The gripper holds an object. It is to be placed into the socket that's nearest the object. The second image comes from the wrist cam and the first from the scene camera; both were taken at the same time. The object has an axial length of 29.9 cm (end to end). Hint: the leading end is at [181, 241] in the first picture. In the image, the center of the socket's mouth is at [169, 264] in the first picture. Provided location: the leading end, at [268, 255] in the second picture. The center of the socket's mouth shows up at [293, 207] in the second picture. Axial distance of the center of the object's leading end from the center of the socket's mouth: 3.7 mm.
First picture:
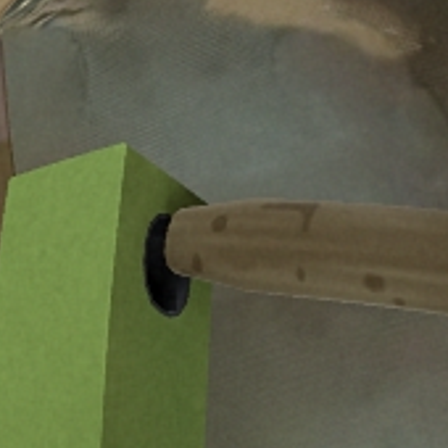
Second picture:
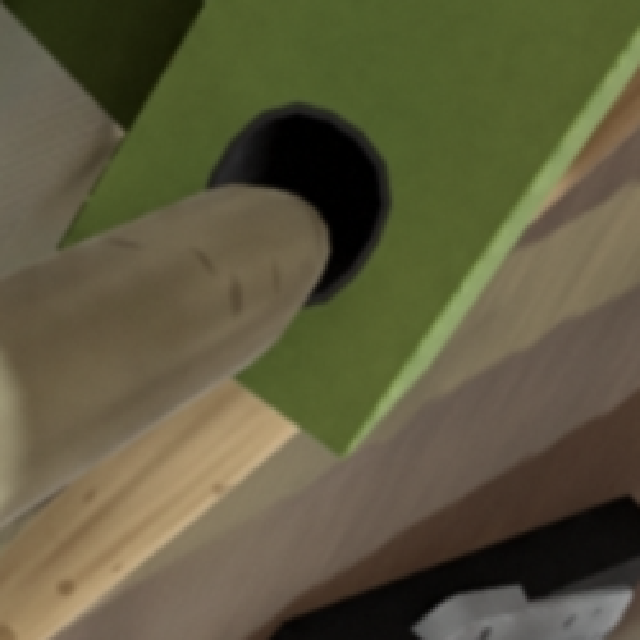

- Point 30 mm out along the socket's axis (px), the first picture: [285, 251]
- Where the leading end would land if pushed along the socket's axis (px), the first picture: [168, 243]
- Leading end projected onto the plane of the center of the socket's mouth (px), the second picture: [279, 246]
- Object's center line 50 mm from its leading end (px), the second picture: [140, 326]
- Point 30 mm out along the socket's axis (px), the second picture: [202, 278]

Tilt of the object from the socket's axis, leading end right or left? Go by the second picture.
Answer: Left

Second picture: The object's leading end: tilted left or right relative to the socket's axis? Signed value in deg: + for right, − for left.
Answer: -4

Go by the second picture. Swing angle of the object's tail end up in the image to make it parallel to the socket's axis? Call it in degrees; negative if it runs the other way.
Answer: -8

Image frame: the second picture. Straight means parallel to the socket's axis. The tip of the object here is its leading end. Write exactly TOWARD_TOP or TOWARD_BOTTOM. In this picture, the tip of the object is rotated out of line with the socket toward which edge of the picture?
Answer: TOWARD_BOTTOM
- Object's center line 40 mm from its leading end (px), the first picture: [343, 249]

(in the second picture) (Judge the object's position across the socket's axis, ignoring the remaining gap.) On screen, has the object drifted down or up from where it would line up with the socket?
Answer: Down

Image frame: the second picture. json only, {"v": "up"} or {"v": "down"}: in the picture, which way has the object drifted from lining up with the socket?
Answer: {"v": "down"}
